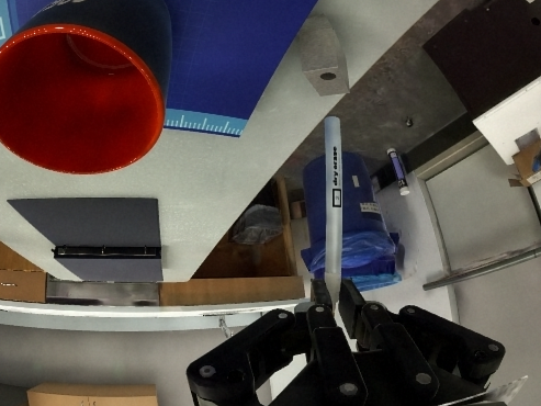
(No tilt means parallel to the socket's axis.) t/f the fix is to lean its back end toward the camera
false
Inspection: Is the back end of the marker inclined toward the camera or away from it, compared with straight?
The back end is inclined 5° toward the camera.
